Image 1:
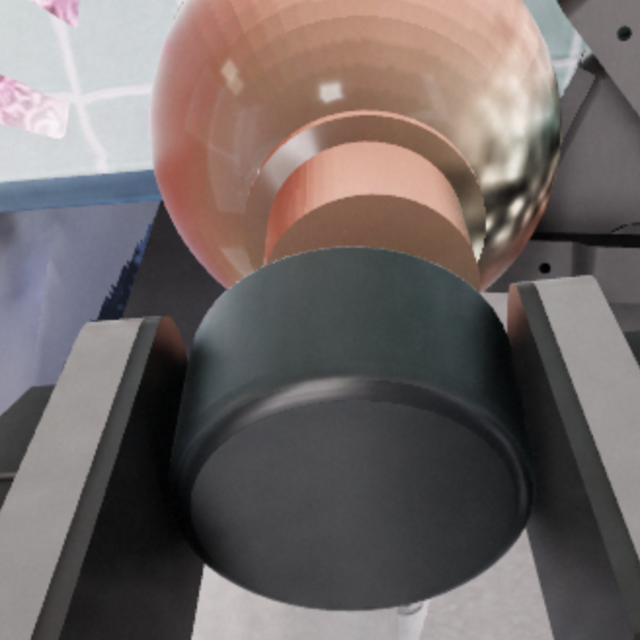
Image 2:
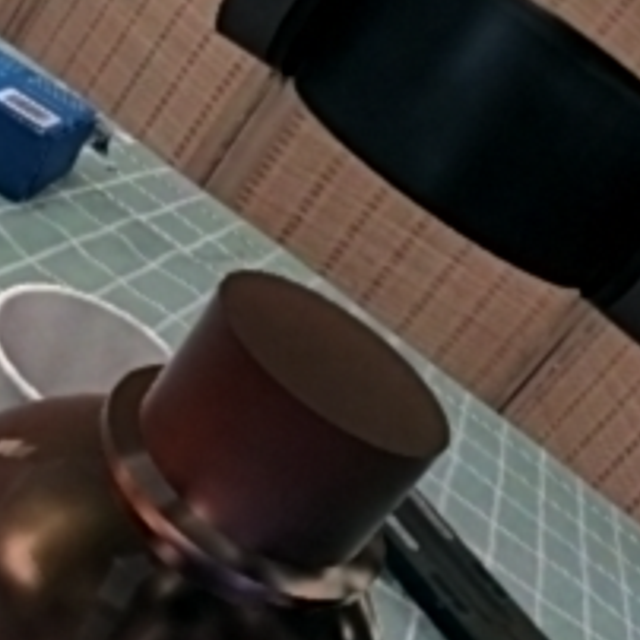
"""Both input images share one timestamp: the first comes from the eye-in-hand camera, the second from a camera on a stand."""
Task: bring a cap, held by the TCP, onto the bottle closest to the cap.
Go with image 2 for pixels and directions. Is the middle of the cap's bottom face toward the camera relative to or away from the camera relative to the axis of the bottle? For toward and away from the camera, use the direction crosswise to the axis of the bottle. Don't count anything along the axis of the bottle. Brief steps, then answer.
Image 2: leading end at [443, 175], bottle at [339, 357]
Image 1: leading end at [352, 381], bottle at [371, 295]
Let g be the gap along the axis, d the offset away from image 2's camera, and s the offset to the right in image 2
s ≈ -2.6 mm
In image 2 it looks 17.7 mm out along the axis: 0.94 g + 0.35 d + 0.01 s = 17.7
In image 1 it looks 8.0 mm out along the axis: 0.54 g - 0.84 d - 0.01 s = 8.0
Solving: g = 18.1 mm, d = 2.1 mm
=> away

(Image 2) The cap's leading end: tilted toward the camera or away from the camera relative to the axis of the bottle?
away
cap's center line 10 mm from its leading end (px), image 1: [353, 458]
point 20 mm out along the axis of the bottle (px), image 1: [382, 408]
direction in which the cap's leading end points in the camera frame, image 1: [-0.04, -0.67, 0.74]
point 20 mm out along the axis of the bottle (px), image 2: [480, 179]
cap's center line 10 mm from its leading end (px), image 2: [514, 82]
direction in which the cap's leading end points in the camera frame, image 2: [-0.58, 0.69, 0.43]
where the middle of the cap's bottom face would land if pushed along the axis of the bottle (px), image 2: [322, 333]
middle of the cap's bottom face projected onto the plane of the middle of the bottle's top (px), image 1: [347, 281]
